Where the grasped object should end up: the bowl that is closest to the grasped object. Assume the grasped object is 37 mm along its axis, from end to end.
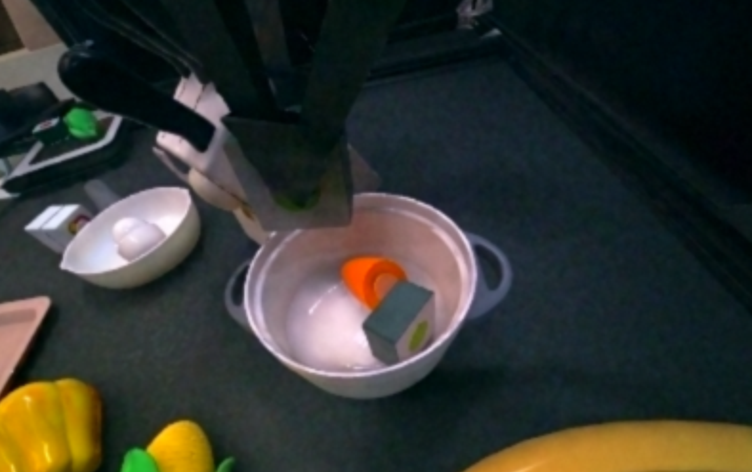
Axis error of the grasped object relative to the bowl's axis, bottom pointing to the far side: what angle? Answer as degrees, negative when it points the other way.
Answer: 1
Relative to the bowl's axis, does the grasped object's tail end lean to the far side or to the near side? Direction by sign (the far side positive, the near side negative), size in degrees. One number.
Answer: -1
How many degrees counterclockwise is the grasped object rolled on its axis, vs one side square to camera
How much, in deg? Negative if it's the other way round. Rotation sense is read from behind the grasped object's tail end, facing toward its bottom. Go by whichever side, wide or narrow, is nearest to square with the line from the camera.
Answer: -18
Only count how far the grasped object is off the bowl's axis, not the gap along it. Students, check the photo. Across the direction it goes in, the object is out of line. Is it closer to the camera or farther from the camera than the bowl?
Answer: Farther
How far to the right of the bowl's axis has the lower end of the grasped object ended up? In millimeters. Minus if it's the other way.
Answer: -12
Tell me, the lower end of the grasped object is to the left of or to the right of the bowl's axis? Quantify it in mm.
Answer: Left, 12 mm
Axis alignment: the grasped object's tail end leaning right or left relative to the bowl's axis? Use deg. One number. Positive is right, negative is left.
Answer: 2
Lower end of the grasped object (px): [310, 212]
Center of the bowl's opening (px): [352, 264]
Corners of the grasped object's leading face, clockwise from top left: [274, 200], [354, 193], [352, 226], [263, 232]
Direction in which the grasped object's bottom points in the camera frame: [0.16, 0.59, 0.79]
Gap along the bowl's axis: 35 mm
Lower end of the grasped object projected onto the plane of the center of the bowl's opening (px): [328, 266]
